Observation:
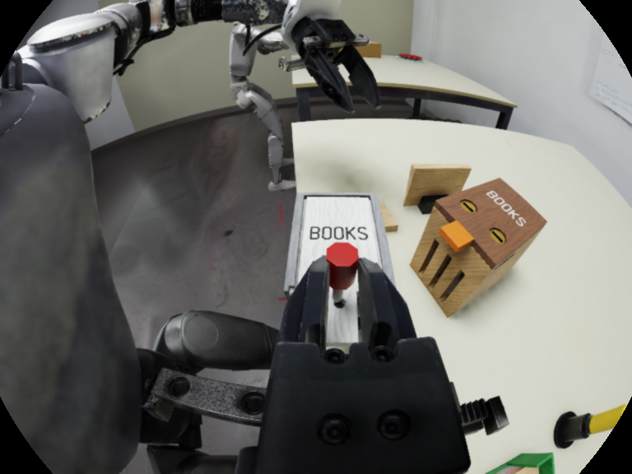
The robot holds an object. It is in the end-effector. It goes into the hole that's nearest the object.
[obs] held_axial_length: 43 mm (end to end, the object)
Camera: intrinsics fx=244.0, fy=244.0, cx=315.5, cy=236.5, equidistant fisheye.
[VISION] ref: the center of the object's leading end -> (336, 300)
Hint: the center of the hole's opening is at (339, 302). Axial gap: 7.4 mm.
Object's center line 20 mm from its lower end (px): (339, 281)
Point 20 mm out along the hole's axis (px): (341, 286)
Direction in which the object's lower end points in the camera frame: [0.00, 0.71, 0.71]
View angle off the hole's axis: 26 deg
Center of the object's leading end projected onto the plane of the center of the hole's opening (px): (336, 305)
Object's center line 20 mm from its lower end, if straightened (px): (338, 283)
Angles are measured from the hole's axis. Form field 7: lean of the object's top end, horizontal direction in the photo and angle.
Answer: Right, 2°
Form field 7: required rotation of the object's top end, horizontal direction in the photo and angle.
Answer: Left, 2°
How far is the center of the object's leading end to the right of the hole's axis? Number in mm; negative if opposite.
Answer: -2.0
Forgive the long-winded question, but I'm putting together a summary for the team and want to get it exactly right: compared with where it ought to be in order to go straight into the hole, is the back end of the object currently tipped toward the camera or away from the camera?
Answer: Away
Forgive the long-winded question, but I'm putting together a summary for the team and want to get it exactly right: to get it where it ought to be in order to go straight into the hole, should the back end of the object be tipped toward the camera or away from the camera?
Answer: Toward
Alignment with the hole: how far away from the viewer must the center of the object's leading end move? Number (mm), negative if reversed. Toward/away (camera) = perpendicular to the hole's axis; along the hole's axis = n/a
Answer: 2.4
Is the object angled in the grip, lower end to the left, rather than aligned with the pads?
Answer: Yes
